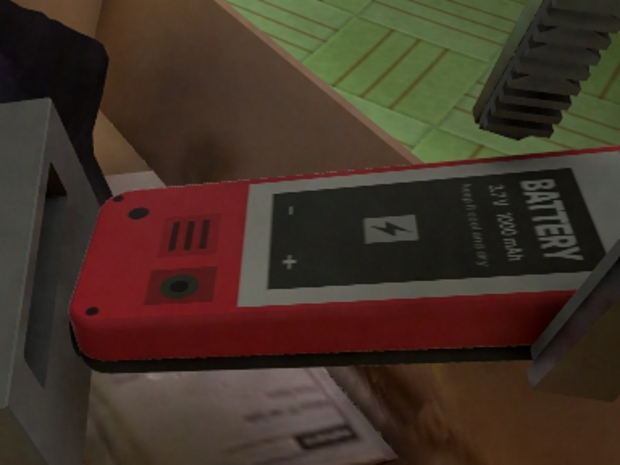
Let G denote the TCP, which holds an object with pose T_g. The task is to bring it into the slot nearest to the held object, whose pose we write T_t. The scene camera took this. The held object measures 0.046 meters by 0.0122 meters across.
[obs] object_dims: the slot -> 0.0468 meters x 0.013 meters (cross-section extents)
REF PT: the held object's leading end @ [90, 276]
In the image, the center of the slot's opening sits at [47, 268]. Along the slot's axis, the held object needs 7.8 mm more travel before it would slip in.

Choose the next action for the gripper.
Roll the object 20.8° counterclockwise, as seen from its back end. Move the object 2.1 mm up in the image and 3.6 mm towards the camera. Then guide it straight in.
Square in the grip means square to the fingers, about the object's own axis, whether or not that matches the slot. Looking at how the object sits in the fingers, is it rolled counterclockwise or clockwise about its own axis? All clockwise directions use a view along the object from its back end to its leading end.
Clockwise
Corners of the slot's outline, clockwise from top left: [50, 159], [68, 195], [44, 391], [23, 357]
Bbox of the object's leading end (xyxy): [62, 197, 113, 367]
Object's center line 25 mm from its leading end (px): [213, 268]
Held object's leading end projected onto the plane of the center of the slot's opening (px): [53, 279]
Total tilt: 0.6°
